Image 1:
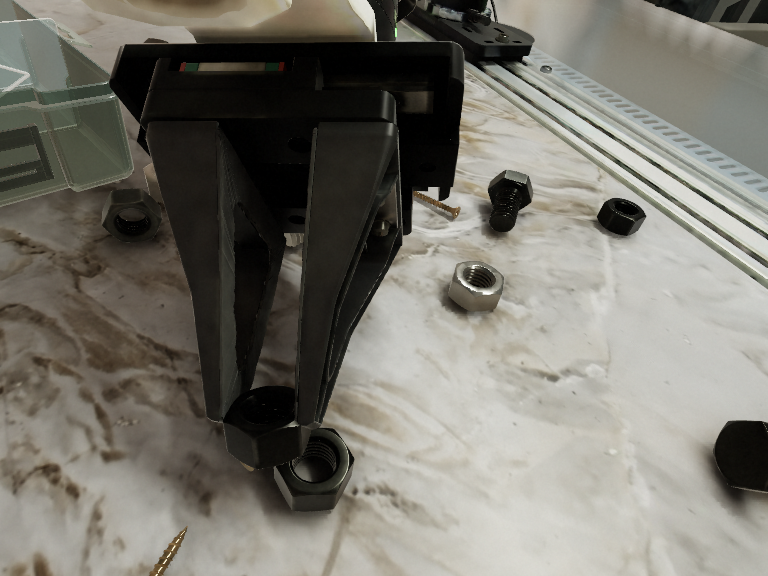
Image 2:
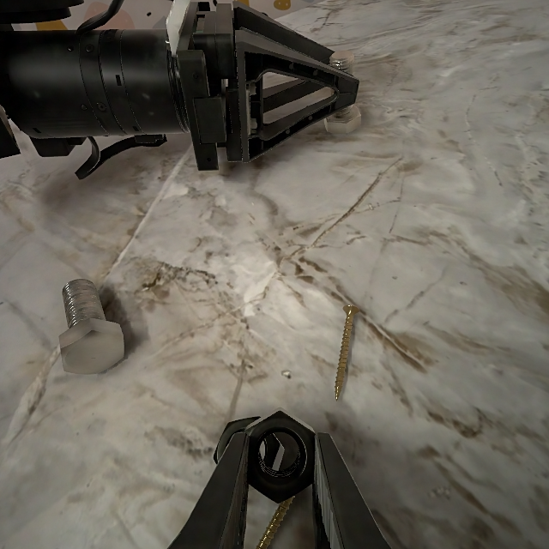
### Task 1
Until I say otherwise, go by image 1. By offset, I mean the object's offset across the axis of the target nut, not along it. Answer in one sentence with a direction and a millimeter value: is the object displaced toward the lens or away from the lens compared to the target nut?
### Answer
It is displaced 2.5 mm away from the lens.
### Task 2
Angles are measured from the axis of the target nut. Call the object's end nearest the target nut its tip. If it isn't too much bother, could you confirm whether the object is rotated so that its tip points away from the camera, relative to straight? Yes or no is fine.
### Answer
No
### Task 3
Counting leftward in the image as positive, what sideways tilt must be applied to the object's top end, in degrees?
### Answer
-4.2°
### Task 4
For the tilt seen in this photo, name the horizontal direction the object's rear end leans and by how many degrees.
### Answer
Left, 4.2°
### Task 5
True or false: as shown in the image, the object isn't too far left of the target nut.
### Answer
False
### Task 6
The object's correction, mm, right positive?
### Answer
12.3 mm
